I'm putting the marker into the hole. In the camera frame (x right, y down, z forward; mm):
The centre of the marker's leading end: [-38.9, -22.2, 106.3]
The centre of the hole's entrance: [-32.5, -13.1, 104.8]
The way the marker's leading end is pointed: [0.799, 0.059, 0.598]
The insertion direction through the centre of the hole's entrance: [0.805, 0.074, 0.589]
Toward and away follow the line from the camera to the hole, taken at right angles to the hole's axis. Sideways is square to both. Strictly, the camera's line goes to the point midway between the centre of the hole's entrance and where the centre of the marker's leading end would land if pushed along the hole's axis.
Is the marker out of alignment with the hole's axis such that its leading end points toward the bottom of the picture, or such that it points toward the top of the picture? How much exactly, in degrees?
1 deg up

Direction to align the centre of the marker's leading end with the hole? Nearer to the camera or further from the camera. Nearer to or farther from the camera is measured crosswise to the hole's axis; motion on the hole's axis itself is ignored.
Nearer

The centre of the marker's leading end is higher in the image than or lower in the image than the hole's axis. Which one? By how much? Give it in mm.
8 mm higher

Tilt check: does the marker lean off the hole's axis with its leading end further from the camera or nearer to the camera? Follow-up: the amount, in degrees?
1 deg further
